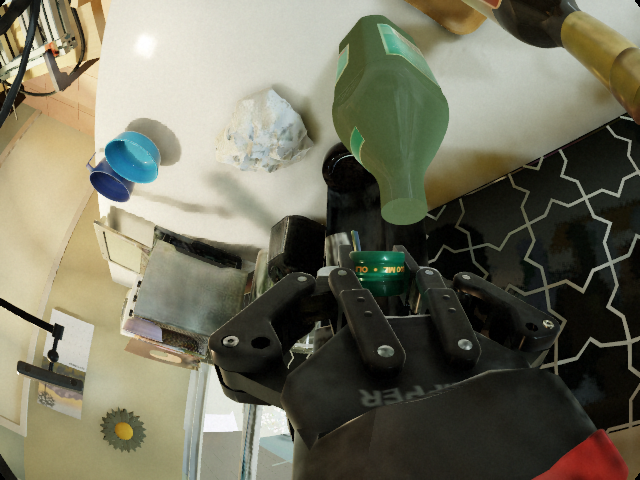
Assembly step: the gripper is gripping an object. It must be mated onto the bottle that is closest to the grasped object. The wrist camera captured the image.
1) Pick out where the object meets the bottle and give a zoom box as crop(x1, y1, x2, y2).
crop(320, 150, 480, 310)
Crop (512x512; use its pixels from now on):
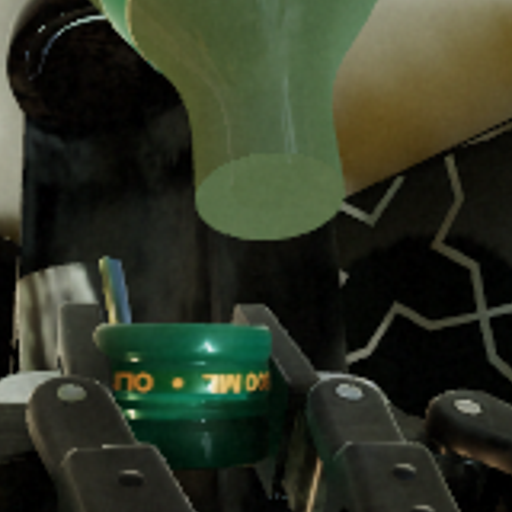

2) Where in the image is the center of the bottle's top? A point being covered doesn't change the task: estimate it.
(270, 199)

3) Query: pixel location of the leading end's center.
(183, 325)

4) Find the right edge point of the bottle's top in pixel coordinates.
(345, 195)

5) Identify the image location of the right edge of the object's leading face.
(271, 325)

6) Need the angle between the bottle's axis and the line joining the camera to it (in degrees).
55°

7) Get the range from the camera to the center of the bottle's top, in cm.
14.7 cm

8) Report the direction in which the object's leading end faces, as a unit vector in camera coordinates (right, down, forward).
[0.02, -1.00, 0.05]

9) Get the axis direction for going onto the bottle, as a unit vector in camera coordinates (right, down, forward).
[0.09, -0.87, 0.48]

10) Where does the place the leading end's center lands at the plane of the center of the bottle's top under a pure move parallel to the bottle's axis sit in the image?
(181, 254)

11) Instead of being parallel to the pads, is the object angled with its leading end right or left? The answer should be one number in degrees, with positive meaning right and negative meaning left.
0

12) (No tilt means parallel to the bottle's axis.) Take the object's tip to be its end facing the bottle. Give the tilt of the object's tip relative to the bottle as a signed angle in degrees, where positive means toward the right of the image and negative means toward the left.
+3°

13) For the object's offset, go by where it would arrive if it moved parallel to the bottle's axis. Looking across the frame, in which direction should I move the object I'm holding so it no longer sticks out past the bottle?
To the right.

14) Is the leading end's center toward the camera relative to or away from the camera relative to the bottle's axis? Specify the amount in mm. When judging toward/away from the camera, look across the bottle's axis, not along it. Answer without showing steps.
away, 15.9 mm

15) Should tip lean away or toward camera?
away

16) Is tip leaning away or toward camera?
toward
